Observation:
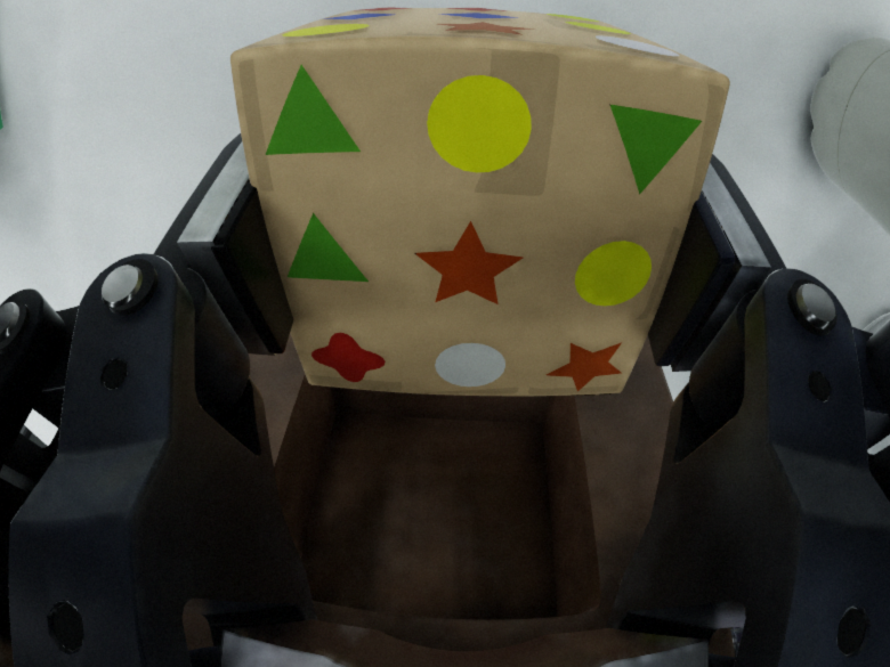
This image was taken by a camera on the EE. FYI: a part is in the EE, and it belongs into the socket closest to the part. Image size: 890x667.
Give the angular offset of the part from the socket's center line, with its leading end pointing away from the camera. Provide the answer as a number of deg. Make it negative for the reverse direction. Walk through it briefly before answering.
If it were straight, the part would be seen about 48° from end-on
It's seen about 49° from end-on
Its rear end leans 49 - 48 = 1° away from the camera, so its leading end points toward the camera
Answer: -1
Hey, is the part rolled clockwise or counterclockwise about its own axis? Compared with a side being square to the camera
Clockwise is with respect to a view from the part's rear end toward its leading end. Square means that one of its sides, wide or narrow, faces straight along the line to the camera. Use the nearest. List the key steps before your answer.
Across its leading end, its midline runs from [339, 292] to [589, 300]
Square to the camera, that would run from [340, 288] to [590, 303]
So it's rolled about 2° counterclockwise
Answer: counterclockwise
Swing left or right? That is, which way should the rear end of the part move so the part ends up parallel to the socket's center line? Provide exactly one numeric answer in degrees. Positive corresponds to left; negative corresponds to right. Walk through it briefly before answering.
Leading end at [465, 296]
50 mm back along its center line: [479, 44]
If it were straight, that would be at [484, 45]
The difference has a component of 4.9 px left
At about 6.63 px/mm, that's 4.9 / 6.63 = 0.7 mm
Its rear end leans asin(0.7 / 50) = 1° that way, so its leading end points right
Answer: -1
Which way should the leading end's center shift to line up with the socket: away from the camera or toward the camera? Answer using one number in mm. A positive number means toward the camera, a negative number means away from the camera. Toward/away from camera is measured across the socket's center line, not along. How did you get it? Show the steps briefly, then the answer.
Leading end at [465, 296], socket at [430, 462]
Gap along the axis ≈ 15.6 mm
Pushed straight in, it lands at [461, 347]
Its miss has a component of 117.2 px away from the camera
Scale that way ≈ 3.89 px/mm
Offset = 117.2 / 3.89 = 30.1 mm
Answer: +30.1
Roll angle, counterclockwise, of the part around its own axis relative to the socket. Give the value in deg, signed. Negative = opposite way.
+1
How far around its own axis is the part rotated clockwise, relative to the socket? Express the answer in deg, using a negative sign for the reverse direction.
-1
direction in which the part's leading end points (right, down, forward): [-0.03, 0.79, 0.61]
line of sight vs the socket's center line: 27 degrees
